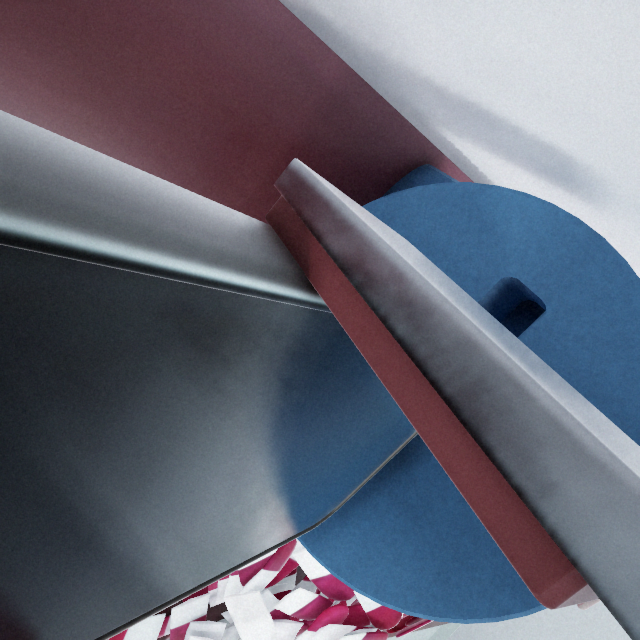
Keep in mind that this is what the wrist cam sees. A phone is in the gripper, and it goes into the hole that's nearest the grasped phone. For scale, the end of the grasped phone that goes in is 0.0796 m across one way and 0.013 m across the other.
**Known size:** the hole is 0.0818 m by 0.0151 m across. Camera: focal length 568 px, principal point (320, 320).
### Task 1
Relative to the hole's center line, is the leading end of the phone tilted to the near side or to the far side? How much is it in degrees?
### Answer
1° to the far side
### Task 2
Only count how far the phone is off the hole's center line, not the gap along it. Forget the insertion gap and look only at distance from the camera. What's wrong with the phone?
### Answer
Too far from the camera.
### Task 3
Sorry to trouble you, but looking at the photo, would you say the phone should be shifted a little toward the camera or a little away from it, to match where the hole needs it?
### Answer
toward
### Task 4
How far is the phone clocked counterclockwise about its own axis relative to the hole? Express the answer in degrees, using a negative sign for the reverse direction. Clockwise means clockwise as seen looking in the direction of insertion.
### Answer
0
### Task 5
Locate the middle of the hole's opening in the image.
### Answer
(425, 389)
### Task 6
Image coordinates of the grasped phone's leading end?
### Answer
(397, 424)
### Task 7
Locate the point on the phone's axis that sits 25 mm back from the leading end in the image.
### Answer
(365, 432)
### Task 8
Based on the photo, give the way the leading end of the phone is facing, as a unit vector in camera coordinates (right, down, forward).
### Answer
[0.45, 0.08, 0.89]
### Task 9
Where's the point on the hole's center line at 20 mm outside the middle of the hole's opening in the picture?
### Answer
(402, 386)
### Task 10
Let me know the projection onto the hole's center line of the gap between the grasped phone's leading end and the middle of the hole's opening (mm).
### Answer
3
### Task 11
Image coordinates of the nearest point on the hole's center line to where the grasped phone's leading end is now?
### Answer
(422, 389)
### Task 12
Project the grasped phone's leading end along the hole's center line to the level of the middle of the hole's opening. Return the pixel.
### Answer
(401, 424)
